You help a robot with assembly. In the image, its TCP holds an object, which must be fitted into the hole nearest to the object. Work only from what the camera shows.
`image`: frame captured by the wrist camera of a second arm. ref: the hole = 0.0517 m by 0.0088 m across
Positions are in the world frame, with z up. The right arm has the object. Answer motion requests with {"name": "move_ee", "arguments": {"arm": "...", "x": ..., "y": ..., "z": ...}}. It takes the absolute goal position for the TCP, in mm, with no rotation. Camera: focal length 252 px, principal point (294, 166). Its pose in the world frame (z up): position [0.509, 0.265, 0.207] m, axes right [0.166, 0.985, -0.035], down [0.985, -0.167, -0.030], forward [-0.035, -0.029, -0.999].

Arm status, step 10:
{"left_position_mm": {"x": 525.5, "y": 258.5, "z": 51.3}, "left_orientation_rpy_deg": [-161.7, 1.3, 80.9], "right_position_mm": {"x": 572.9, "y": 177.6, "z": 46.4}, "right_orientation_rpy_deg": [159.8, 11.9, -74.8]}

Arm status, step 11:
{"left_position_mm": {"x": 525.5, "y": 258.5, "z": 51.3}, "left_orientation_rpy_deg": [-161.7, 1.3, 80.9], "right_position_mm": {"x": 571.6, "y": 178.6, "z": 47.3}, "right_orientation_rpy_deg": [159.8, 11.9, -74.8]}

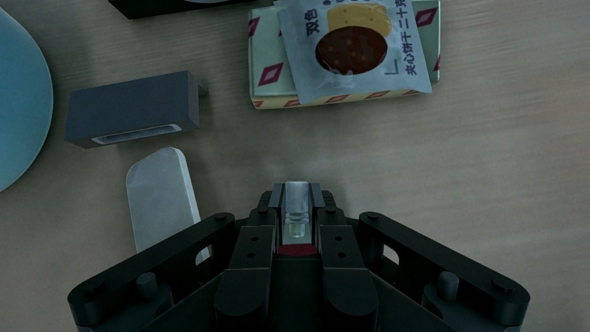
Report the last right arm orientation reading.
[159.8, 11.9, -74.8]
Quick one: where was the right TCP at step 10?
{"x": 572.9, "y": 177.6, "z": 46.4}
